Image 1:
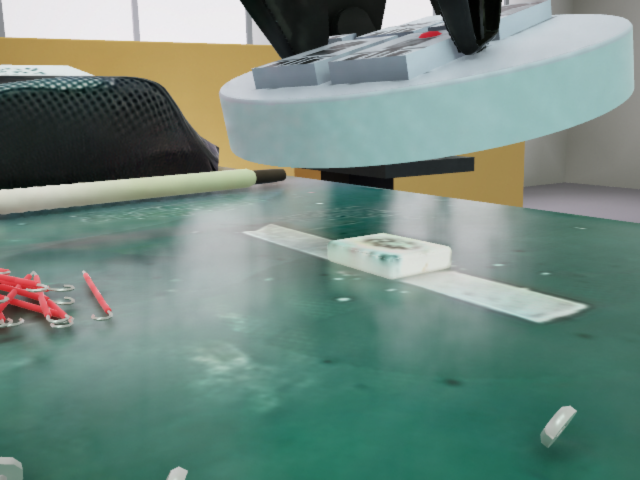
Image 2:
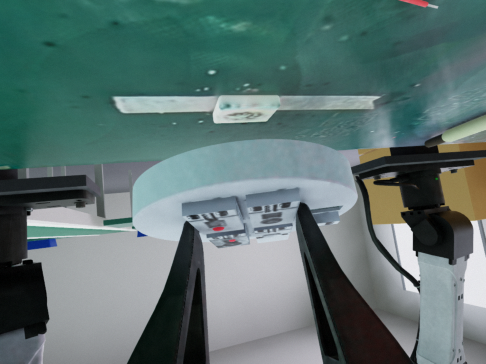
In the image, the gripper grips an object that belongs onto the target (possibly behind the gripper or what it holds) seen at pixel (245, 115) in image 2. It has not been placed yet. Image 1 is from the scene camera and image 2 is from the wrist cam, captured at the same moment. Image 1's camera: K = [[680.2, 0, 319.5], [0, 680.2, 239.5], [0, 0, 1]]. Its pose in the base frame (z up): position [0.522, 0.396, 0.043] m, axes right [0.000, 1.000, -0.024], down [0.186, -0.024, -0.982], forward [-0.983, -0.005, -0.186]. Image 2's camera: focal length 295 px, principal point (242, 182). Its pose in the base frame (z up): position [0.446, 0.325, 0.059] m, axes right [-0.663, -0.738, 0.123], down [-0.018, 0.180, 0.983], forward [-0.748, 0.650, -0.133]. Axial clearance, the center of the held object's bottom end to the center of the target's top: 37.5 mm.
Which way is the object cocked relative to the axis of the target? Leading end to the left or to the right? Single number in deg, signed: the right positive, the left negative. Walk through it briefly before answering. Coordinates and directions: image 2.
Leading end at (245, 191)
20 mm back along its center line: (250, 230)
If it were straight, that would be at (250, 231)
The difference has a component of 0.0 px to the right
At about 2.02 px/mm, that's 0.0 / 2.02 = 0.0 mm
Its tail end leans asin(0.0 / 20) = 0° that way
Final answer: 0

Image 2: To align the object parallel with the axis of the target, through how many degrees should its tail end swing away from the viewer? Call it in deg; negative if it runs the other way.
14

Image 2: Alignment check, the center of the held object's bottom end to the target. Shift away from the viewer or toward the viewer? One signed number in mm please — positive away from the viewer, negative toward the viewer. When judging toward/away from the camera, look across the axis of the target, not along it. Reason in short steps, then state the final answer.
Image 2: leading end at (245, 191), target at (245, 115)
Image 1: leading end at (418, 106), target at (387, 243)
Let g be the gap along the axis, d the offset away from image 2's camera, and s the offset to the right in image 2
s ≈ -5.3 mm
In image 2 it looks 37.8 mm out along the axis: 0.94 g + 0.34 d + 0.01 s = 37.8
In image 1 it looks 8.6 mm across the axis (right is positive): 0.56 d - 0.83 s = 8.6
Solving: g = 37.6 mm, d = 7.5 mm
Final answer: -7.5

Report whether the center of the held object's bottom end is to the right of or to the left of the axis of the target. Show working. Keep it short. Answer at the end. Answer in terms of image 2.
Leading end at (245, 191), target at (245, 115)
Gap along the axis ≈ 37.5 mm
Pushed straight on, it lands at (236, 122)
Its miss has a component of 10.2 px to the left
Scale that way ≈ 1.94 px/mm
Offset = 10.2 / 1.94 = 5.3 mm
Final answer: Left
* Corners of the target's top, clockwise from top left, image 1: (323, 240), (384, 231), (455, 246), (390, 257)
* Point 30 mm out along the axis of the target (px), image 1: (386, 135)
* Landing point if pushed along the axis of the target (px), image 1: (418, 240)
